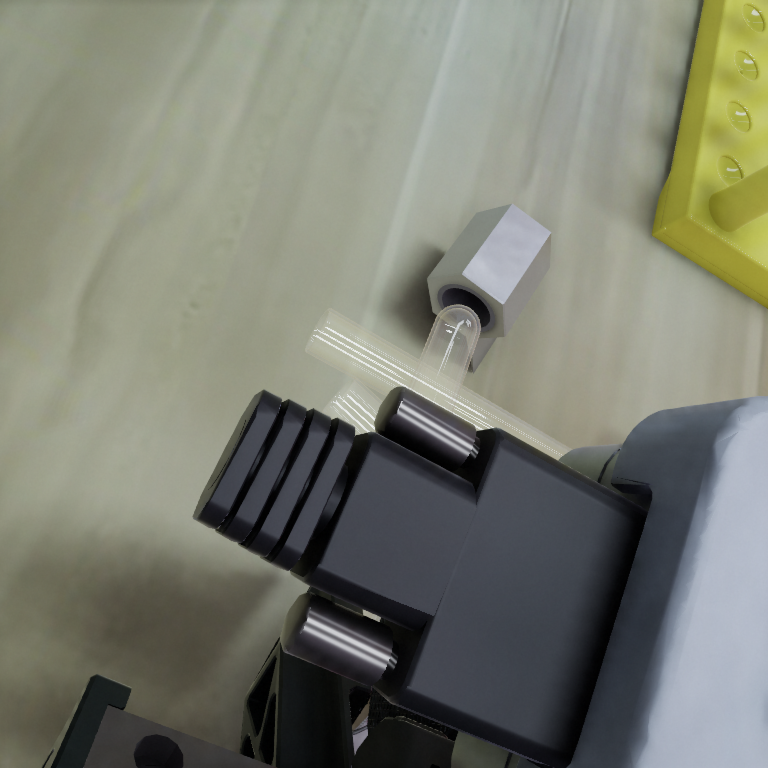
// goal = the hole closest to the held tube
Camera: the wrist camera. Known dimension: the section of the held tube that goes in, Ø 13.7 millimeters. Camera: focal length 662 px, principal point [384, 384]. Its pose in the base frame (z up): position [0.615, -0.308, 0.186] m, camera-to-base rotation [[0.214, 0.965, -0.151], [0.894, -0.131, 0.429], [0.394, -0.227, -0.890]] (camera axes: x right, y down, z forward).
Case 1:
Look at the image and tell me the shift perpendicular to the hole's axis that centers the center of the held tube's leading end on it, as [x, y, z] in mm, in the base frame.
[0.4, 0.3, -0.9]
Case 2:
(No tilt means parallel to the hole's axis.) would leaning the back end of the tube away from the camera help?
no
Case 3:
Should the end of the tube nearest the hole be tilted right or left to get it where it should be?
right
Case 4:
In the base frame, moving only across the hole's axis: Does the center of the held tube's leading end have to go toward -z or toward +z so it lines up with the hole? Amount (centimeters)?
-z, 0.1 cm
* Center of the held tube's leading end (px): [464, 308]
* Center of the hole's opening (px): [465, 308]
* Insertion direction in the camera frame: [0.53, -0.74, 0.42]
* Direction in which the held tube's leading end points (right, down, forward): [0.35, -0.86, 0.38]
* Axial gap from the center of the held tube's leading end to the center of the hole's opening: 0.1 cm
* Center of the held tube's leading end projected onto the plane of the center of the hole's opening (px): [466, 306]
